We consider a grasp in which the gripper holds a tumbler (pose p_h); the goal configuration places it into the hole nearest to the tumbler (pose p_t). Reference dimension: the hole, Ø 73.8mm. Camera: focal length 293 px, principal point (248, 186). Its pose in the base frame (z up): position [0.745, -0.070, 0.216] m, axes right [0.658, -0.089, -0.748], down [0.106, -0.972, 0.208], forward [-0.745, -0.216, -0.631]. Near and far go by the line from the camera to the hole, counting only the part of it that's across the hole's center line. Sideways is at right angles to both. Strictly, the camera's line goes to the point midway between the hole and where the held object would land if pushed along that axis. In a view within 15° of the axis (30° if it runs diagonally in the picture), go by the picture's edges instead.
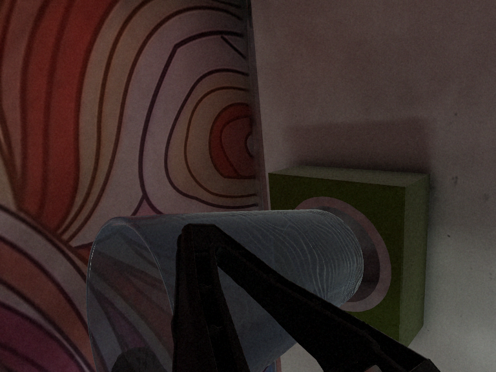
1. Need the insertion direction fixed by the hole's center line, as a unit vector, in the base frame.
[0.00, 0.00, -1.00]

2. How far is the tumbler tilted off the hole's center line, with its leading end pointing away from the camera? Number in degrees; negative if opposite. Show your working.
Leading end at (317, 256)
50 mm back along its center line: (273, 272)
If it were straight, that would be at (268, 285)
The difference has a component of 9.5 px nearer to the camera
At about 0.99 px/mm, that's 9.5 / 0.99 = 9.6 mm
Its back end leans asin(9.6 / 50) = 11° that way, so its leading end points further from the camera
Answer: 11

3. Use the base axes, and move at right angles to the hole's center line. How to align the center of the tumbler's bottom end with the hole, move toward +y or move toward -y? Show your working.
Move toward the bottom of the picture ≈ 3.5 mm, along [0.65, -0.76, 0.00]
Move further from the camera ≈ 1.1 mm, along [-0.76, -0.65, 0.00]
y: 3.5 × -0.76 + 1.1 × -0.65 = -3.4 mm
Answer: -y

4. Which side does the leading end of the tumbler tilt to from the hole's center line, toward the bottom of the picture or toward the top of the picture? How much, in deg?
Down, 6°

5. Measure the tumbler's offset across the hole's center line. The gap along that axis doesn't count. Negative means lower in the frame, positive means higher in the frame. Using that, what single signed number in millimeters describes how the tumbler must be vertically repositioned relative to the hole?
-3.5 mm

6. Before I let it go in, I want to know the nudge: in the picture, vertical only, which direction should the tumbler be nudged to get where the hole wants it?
Down
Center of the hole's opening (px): (330, 254)
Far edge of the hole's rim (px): (302, 271)
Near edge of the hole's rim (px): (367, 232)
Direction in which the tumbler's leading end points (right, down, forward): [0.69, -0.02, 0.72]
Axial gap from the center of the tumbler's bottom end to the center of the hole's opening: 14.0 mm
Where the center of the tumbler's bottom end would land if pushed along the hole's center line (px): (329, 249)
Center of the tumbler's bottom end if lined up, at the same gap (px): (319, 260)
